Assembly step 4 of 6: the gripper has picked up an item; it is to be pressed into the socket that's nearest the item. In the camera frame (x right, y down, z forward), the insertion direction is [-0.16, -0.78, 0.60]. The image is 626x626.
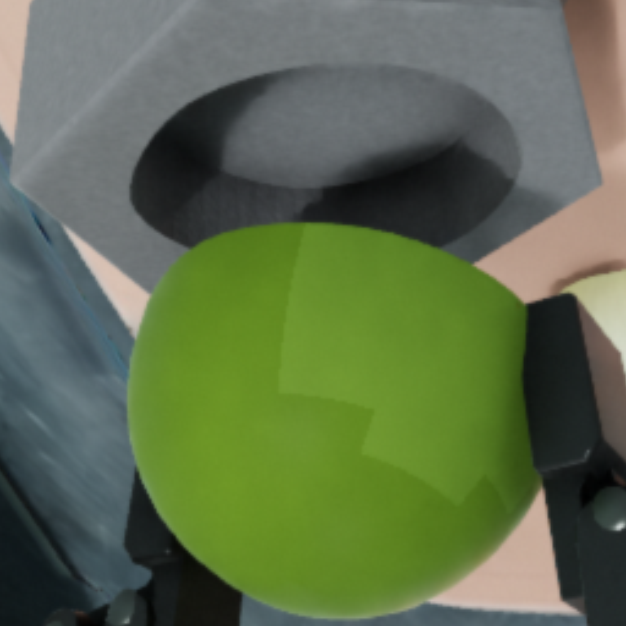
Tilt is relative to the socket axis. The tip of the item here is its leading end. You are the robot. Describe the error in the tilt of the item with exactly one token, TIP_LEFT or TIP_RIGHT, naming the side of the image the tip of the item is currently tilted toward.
TIP_RIGHT
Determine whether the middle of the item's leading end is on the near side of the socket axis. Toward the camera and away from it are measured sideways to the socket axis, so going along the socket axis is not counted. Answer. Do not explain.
No
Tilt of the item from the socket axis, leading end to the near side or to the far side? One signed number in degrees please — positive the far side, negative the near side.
14
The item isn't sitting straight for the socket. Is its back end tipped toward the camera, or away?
Toward
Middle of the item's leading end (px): [353, 368]
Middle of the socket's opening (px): [333, 186]
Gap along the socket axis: 27.0 mm
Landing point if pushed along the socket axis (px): [331, 194]
